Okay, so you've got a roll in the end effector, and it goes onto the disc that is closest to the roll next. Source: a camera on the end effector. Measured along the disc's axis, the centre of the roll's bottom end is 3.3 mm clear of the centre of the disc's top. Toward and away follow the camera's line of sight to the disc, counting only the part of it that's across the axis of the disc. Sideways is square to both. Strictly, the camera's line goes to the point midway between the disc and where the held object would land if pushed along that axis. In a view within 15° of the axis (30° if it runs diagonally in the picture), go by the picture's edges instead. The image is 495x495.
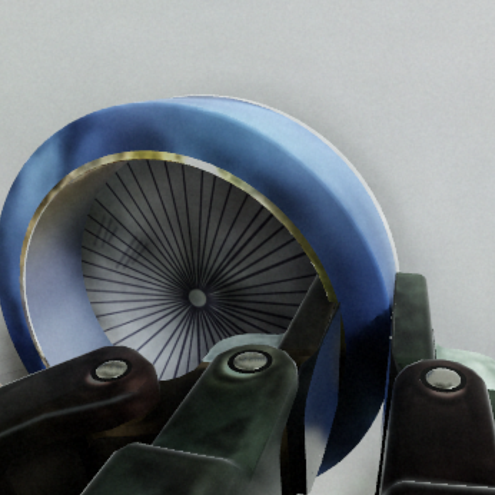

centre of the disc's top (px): (196, 298)
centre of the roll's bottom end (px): (202, 291)
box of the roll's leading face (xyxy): [53, 95, 396, 437]
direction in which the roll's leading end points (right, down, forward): [0.29, -0.48, 0.83]
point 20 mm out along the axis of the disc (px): (161, 331)
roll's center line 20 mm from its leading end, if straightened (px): (166, 324)
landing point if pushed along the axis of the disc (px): (207, 286)

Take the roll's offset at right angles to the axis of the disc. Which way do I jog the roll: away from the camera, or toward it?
away

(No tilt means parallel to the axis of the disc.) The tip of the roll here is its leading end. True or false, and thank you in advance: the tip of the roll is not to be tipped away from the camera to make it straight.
False

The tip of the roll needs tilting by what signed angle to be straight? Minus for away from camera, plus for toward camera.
-2.3°

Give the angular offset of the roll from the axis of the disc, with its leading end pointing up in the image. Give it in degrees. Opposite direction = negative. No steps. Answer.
2.6

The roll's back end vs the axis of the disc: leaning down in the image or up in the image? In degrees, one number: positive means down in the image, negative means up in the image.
2.6
